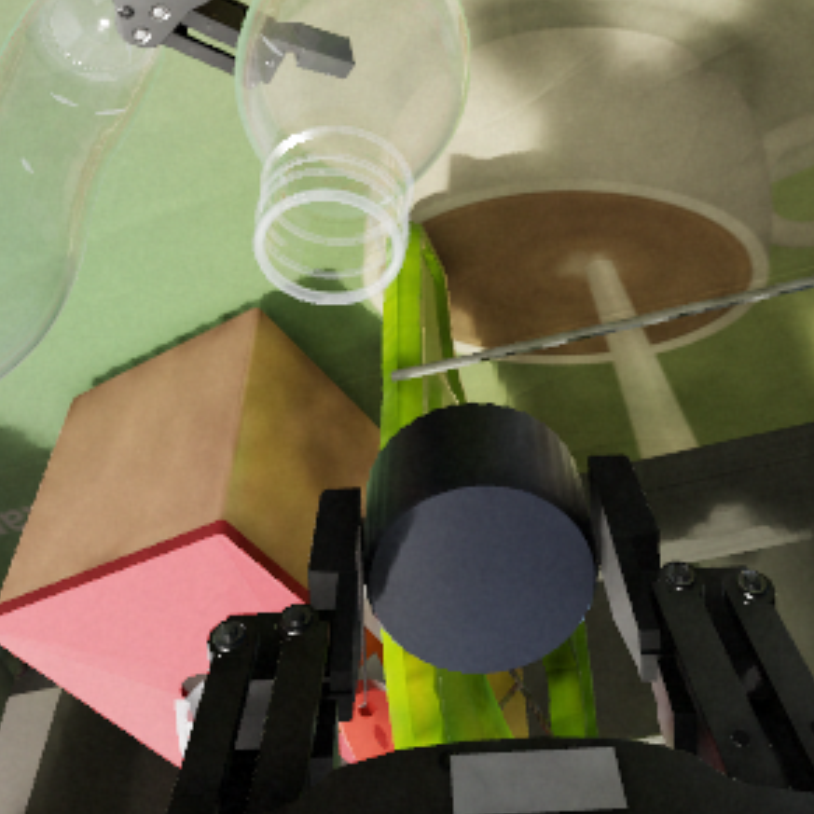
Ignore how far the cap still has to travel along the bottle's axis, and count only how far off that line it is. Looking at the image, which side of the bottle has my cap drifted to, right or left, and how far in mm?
Right, 31.0 mm
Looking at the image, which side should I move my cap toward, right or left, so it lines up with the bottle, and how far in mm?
Left, 31.0 mm
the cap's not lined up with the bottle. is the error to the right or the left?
to the right
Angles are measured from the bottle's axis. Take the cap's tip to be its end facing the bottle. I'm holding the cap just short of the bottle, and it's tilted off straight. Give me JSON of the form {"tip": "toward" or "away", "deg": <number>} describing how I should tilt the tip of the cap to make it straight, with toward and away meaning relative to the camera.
{"tip": "toward", "deg": 13.8}
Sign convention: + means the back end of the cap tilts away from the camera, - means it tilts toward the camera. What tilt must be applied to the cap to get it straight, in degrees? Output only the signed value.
+13.8
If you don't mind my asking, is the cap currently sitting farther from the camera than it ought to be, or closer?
farther
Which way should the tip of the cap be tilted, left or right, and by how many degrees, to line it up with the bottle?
Right, 1.7 degrees
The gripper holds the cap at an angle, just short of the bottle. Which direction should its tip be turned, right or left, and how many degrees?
Right, 1.7 degrees
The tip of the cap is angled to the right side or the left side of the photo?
It is angled to the left side.
